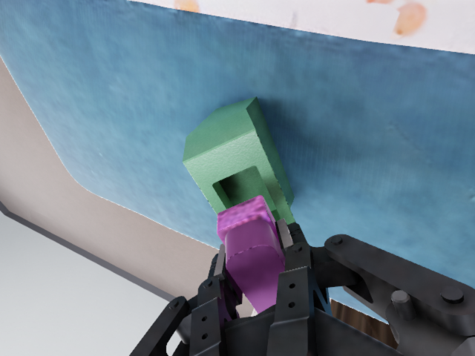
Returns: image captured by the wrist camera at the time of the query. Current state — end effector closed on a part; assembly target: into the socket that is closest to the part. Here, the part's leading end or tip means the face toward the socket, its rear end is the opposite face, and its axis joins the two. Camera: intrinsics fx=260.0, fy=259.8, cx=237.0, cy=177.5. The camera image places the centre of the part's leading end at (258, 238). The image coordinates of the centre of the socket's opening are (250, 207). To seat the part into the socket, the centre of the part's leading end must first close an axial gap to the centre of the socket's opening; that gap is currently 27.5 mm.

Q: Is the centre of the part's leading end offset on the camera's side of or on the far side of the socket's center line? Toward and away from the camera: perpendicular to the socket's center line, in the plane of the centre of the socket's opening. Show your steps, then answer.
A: Leading end at (258, 238), socket at (250, 207)
Gap along the axis ≈ 27.5 mm
Pushed straight in, it lands at (252, 213)
Its miss has a component of 6.3 px away from the camera
Scale that way ≈ 1.0 px/mm
Offset = 6.3 / 1.0 = 6.3 mm
=> far side

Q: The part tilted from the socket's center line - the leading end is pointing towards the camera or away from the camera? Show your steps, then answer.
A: If it were straight, the part would be seen about 46° from end-on
It's seen about 41° from end-on
Its rear end leans 46 - 41 = 5° towards the camera, so its leading end points away from the camera
=> away

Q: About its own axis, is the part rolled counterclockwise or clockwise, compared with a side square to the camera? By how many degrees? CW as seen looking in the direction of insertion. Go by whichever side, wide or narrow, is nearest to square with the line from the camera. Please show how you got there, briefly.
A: Across its leading end, its midline runs from (237, 246) to (279, 229)
Square to the camera, that would run from (235, 242) to (281, 234)
So it's rolled about 15° counterclockwise
=> counterclockwise, 15°
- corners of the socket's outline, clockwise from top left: (211, 184), (255, 164), (285, 226), (246, 242)
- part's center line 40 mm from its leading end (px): (267, 285)
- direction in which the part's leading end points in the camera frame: [-0.05, -0.46, 0.89]
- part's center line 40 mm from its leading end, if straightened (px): (270, 288)
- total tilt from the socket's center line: 5°
